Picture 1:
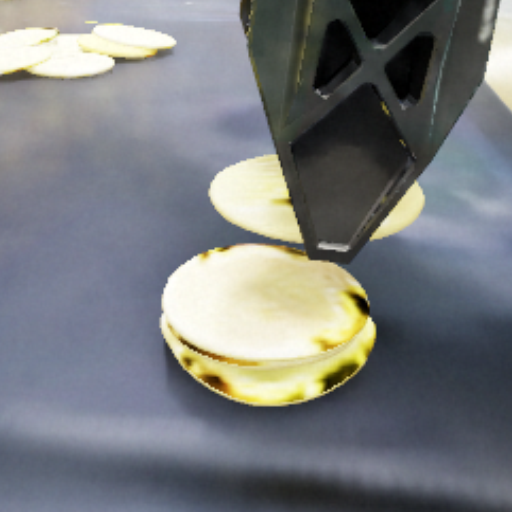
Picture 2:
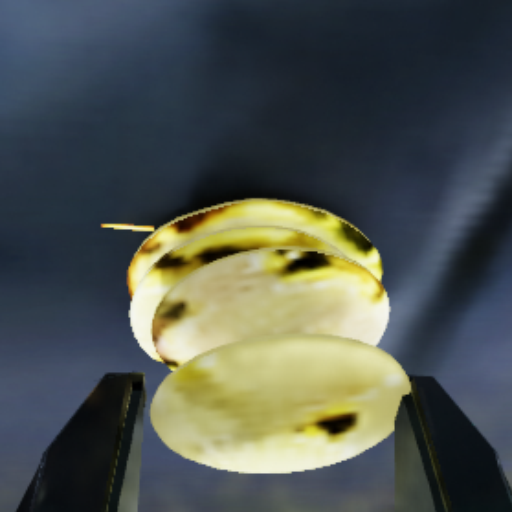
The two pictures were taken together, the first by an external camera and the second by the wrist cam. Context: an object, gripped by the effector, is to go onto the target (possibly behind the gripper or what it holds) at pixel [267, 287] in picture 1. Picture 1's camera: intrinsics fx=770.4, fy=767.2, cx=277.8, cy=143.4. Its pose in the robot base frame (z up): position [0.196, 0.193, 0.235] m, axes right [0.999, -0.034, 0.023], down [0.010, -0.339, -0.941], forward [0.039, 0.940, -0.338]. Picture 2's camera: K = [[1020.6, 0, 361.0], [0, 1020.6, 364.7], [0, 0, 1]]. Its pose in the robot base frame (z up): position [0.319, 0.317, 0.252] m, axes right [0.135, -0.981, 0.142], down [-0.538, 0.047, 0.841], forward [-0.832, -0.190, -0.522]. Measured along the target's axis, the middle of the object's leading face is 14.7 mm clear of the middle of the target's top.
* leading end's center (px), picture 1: [316, 202]
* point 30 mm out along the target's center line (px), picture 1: [271, 110]
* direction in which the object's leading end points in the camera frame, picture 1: [-0.01, 0.94, 0.33]
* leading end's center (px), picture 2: [281, 396]
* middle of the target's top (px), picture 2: [271, 333]
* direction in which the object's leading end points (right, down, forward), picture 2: [-0.13, -0.85, 0.51]
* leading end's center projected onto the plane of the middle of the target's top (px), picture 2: [270, 302]
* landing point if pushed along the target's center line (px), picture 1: [312, 285]
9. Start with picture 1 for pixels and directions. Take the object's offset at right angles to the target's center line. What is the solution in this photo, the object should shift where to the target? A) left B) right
A
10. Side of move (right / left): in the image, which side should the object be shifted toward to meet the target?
Left
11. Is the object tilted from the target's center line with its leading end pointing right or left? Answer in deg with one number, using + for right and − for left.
1
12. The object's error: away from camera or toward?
Away from the camera.
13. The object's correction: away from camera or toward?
Toward the camera.
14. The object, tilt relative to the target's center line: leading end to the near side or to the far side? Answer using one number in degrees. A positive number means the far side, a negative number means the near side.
-1
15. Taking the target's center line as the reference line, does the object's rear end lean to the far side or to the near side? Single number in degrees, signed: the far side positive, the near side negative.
1
